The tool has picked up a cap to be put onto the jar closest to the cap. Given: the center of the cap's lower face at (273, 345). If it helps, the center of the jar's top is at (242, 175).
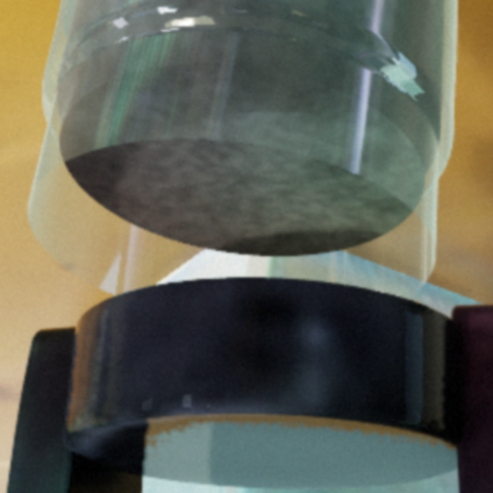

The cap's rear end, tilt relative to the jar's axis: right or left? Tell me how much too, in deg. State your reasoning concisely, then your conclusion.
Leading end at (273, 345)
10 mm back along its center line: (270, 431)
If it were straight, that would be at (264, 429)
The difference has a component of 5.7 px right
At about 9.02 px/mm, that's 5.7 / 9.02 = 0.6 mm
Its rear end leans asin(0.6 / 10) = 3° that way, so its leading end points left
Final answer: 3° right

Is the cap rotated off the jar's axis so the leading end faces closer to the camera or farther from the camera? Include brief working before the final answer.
If it were straight, the cap would be seen about 69° from end-on
It's seen about 73° from end-on
Its rear end leans 73 - 69 = 4° farther from the camera, so its leading end points closer to the camera
Final answer: closer

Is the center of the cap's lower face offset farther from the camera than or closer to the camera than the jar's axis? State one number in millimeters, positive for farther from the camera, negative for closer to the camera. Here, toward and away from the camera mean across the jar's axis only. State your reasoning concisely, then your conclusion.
Leading end at (273, 345), jar at (242, 175)
Gap along the axis ≈ 10.1 mm
Pushed straight on, it lands at (282, 266)
Its miss has a component of 84.2 px farther from the camera
Scale that way ≈ 4.19 px/mm
Offset = 84.2 / 4.19 = 20.1 mm
Final answer: 20.1
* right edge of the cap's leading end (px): (464, 355)
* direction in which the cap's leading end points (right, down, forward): [0.03, -0.92, 0.38]
